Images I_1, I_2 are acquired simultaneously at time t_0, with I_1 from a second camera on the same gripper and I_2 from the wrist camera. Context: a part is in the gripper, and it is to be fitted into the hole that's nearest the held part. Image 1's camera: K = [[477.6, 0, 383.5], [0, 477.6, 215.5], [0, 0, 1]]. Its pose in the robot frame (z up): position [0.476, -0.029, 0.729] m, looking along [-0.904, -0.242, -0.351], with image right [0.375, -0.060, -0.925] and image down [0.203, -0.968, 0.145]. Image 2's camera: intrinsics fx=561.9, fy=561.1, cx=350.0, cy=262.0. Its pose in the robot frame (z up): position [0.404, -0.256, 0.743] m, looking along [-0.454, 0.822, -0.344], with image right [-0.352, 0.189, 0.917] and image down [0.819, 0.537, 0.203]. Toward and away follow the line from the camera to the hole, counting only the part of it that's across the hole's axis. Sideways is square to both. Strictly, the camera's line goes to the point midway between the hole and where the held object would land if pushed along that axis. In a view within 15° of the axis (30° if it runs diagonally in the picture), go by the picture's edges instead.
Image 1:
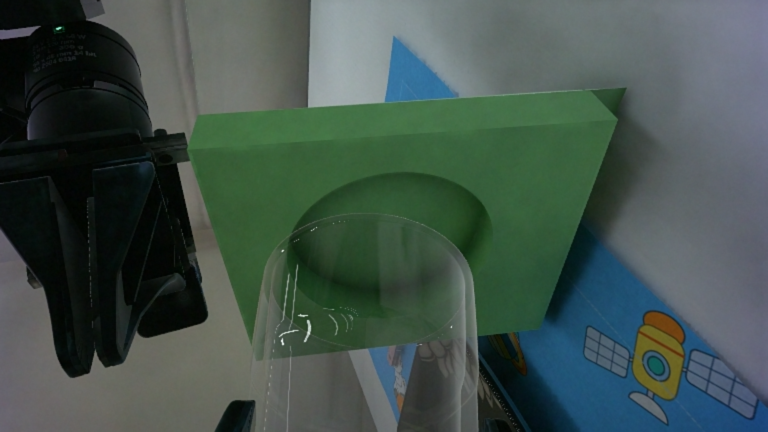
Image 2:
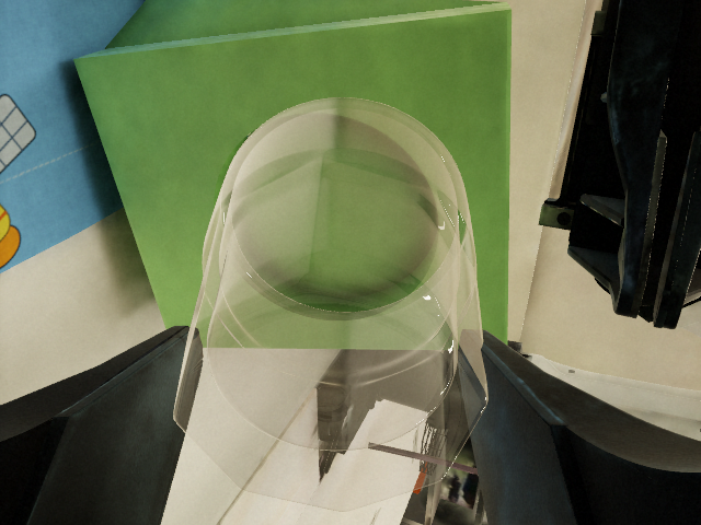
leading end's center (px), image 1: [368, 290]
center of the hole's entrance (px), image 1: [391, 255]
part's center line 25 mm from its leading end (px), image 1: [365, 342]
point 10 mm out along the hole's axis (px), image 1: [395, 273]
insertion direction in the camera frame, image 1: [-0.13, -0.66, 0.74]
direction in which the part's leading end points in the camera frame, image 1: [0.01, -0.65, 0.76]
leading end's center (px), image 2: [343, 218]
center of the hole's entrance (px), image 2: [323, 227]
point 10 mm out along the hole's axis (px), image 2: [317, 239]
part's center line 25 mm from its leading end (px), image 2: [340, 254]
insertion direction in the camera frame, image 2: [0.17, -0.49, 0.85]
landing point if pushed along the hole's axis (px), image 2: [349, 206]
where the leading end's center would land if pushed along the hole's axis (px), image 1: [365, 270]

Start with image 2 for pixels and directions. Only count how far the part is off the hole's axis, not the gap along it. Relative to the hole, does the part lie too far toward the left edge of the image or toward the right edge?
It lies too far toward the right edge.

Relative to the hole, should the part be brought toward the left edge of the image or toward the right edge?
It should be brought toward the left edge.

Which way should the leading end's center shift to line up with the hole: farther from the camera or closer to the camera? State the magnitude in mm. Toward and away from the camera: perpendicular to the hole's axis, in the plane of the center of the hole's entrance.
12.3 mm farther

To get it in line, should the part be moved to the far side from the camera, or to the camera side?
To the far side from the camera, 12.3 mm.

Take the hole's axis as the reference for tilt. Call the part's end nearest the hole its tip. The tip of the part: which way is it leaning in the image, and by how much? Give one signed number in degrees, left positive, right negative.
8°

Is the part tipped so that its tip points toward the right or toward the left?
Its tip points toward the left.
